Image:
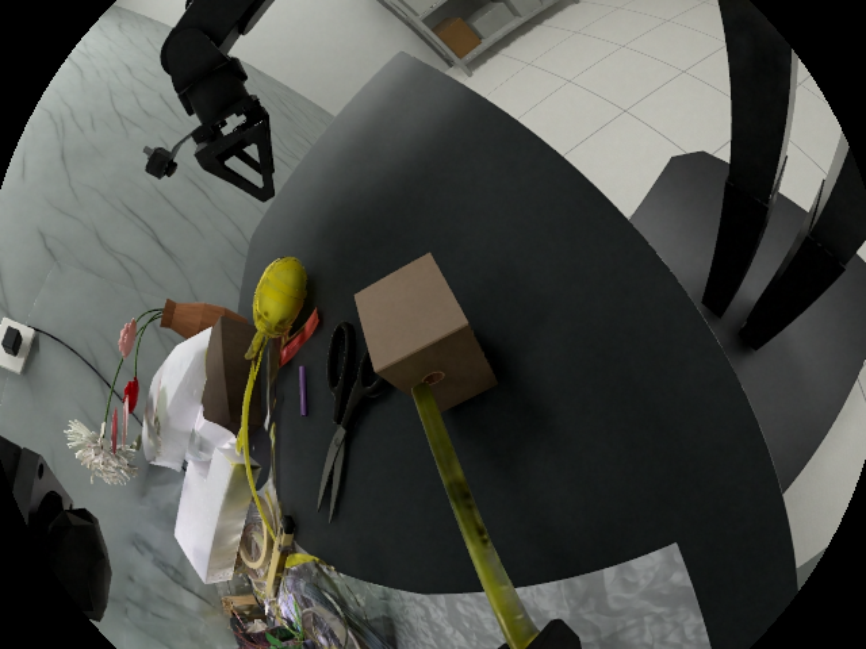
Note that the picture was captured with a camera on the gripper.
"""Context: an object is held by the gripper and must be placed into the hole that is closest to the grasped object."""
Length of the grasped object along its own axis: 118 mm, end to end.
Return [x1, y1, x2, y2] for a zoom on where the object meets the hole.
[340, 350, 480, 490]
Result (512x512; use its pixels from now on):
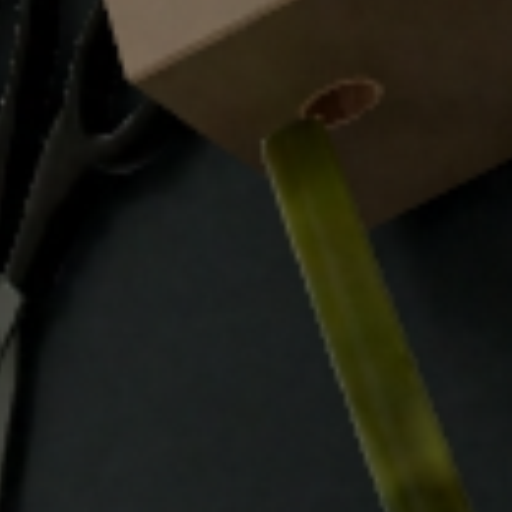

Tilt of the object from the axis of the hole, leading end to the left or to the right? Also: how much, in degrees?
0°

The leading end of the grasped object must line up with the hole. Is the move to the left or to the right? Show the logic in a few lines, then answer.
Leading end at (290, 130), hole at (341, 103)
Gap along the axis ≈ 1.7 mm
Pushed straight in, it lands at (285, 117)
Its miss has a component of 56.7 px to the left
Scale that way ≈ 9.13 px/mm
Offset = 56.7 / 9.13 = 6.2 mm
Answer: Right

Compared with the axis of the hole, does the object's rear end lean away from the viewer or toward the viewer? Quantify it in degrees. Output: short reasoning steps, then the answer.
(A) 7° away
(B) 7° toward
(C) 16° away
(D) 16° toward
If it were straight, the object would be seen about 64° from end-on
It's seen about 57° from end-on
Its rear end leans 64 - 57 = 7° toward the viewer, so its leading end points away from the viewer
Answer: B

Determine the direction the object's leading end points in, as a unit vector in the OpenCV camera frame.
[-0.31, -0.66, 0.68]

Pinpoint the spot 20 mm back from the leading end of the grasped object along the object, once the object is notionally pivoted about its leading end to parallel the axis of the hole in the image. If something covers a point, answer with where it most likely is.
(353, 297)
